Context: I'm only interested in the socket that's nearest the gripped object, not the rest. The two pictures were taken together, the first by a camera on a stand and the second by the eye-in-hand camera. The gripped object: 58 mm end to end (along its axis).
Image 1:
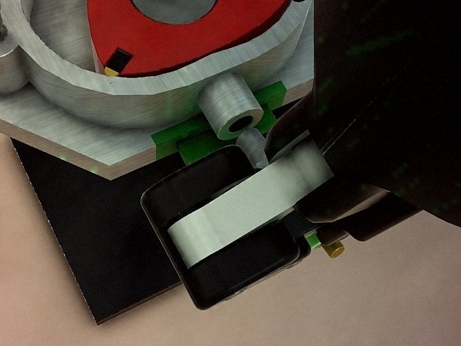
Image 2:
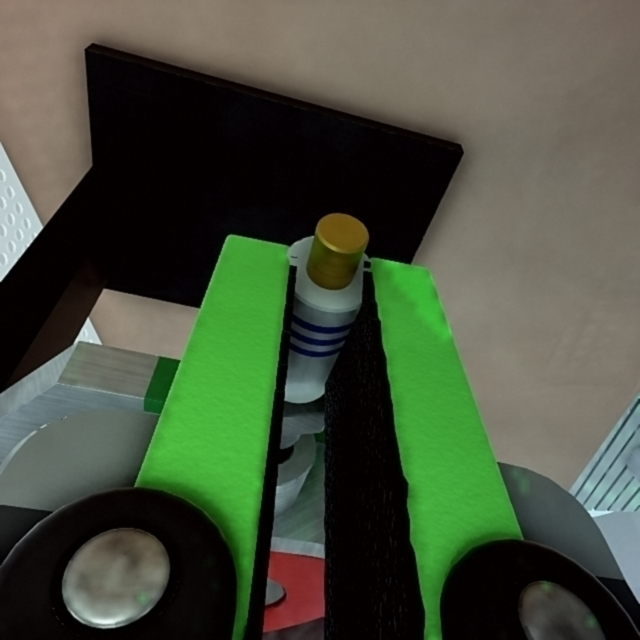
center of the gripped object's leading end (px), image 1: x=246, y=137
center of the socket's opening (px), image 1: x=240, y=124
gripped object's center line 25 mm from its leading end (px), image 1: x=283, y=183
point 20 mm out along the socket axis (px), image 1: x=266, y=167
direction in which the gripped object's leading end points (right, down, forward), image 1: [-0.52, -0.70, 0.49]
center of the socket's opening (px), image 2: x=270, y=441
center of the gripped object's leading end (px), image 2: x=277, y=426
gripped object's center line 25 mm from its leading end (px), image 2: x=296, y=369
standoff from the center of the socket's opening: 5.6 mm
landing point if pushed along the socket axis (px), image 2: x=272, y=440
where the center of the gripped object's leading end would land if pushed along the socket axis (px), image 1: x=239, y=125

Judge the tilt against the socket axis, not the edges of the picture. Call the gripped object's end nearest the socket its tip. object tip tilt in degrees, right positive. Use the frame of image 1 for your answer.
-7

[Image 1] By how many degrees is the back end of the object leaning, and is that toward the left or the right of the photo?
7°, toward the right.

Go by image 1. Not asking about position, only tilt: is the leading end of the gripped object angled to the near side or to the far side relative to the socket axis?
far side

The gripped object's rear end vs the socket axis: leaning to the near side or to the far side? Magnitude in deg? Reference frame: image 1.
near side, 11°

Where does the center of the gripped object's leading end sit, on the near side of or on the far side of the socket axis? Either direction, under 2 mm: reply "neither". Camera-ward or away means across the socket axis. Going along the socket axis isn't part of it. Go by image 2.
neither

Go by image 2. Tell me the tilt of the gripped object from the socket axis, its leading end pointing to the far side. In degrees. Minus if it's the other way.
13
